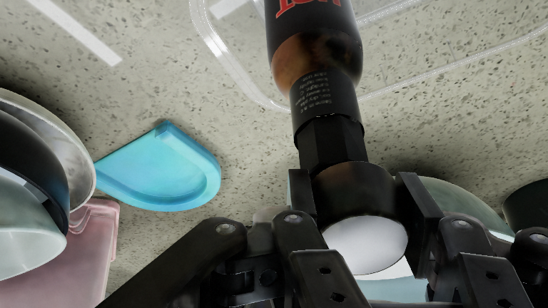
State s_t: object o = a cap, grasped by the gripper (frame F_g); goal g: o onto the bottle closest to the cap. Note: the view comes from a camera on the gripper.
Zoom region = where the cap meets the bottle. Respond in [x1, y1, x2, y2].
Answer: [280, 110, 460, 290]
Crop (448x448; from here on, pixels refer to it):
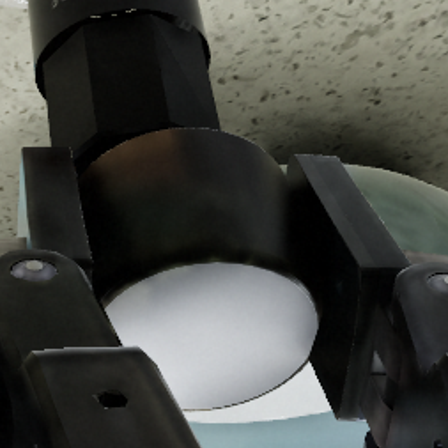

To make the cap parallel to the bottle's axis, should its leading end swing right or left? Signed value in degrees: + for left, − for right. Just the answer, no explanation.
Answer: 0

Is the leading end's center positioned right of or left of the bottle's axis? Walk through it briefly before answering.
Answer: Leading end at (176, 211), bottle at (140, 176)
Gap along the axis ≈ 8.9 mm
Pushed straight on, it lands at (168, 162)
Its miss has a component of 29.4 px right
Scale that way ≈ 6.43 px/mm
Offset = 29.4 / 6.43 = 4.6 mm
Answer: Right

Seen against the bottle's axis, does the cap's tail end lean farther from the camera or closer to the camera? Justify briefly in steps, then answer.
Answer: If it were straight, the cap would be seen about 58° from end-on
It's seen about 45° from end-on
Its tail end leans 58 - 45 = 13° closer to the camera, so its leading end points farther from the camera
Answer: Closer

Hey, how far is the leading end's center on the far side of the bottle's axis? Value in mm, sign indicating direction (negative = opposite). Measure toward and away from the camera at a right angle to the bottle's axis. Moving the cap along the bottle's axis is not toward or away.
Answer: -2.4

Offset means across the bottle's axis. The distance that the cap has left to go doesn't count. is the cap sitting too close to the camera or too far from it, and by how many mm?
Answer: too close to the camera, 2.4 mm
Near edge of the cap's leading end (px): (163, 127)
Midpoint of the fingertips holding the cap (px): (171, 208)
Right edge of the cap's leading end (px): (290, 193)
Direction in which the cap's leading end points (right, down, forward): [0.00, -0.64, 0.77]
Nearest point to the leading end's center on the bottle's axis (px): (148, 223)
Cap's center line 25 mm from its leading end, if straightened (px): (204, 364)
